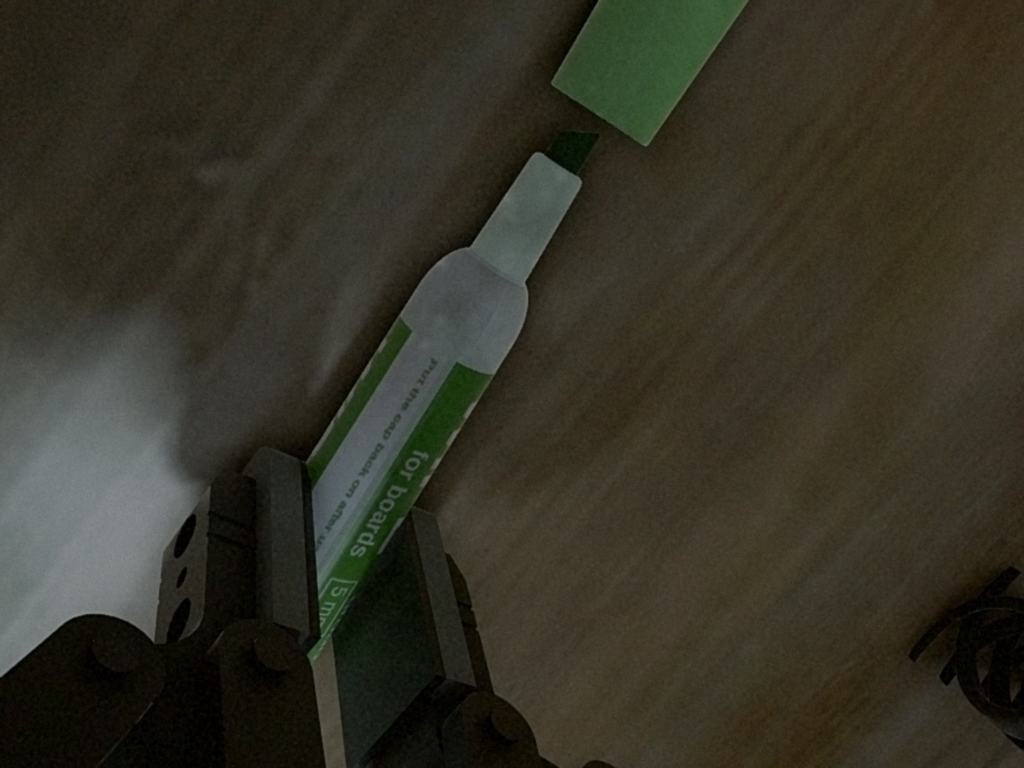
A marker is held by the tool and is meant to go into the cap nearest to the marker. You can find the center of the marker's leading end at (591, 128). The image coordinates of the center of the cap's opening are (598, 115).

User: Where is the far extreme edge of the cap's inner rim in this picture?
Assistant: (598, 115)
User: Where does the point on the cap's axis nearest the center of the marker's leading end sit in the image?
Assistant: (590, 128)
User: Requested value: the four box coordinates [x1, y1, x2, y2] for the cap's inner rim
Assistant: [557, 88, 639, 142]
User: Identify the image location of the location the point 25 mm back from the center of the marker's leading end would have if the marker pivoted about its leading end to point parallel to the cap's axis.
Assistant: (495, 279)
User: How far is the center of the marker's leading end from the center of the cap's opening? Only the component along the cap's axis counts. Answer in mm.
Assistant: 2.0 mm
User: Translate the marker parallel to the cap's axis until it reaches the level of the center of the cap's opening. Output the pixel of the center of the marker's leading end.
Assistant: (599, 115)
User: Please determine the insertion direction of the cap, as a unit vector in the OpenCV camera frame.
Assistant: [0.53, -0.81, -0.24]
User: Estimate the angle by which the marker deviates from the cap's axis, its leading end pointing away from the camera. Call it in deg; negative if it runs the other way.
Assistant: 1
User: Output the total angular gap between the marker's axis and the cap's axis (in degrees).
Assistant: 1
